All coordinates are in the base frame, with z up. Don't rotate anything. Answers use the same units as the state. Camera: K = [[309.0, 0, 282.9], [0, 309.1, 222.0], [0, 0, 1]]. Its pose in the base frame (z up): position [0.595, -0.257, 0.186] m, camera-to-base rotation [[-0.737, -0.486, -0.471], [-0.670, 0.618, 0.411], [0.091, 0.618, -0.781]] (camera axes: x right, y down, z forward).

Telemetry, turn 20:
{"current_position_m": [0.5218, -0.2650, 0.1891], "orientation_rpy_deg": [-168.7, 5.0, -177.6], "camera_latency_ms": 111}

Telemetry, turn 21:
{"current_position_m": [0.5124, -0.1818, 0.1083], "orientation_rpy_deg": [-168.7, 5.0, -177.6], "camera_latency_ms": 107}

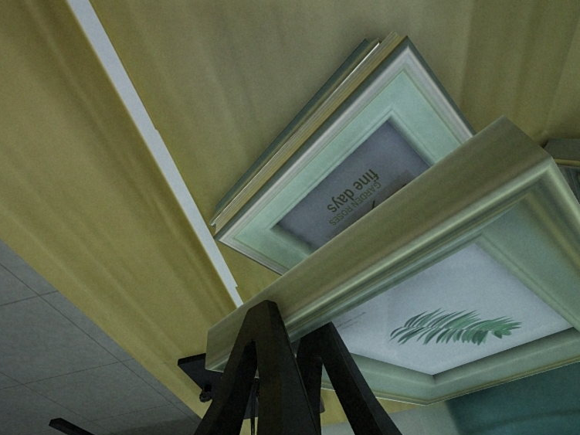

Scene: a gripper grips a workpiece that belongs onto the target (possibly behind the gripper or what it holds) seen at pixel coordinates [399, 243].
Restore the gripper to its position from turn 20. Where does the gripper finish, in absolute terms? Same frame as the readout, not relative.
[0.5218, -0.2650, 0.1891]
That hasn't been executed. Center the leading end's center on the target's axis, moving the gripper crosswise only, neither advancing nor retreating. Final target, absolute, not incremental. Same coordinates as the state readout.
[0.5174, -0.1852, 0.1083]
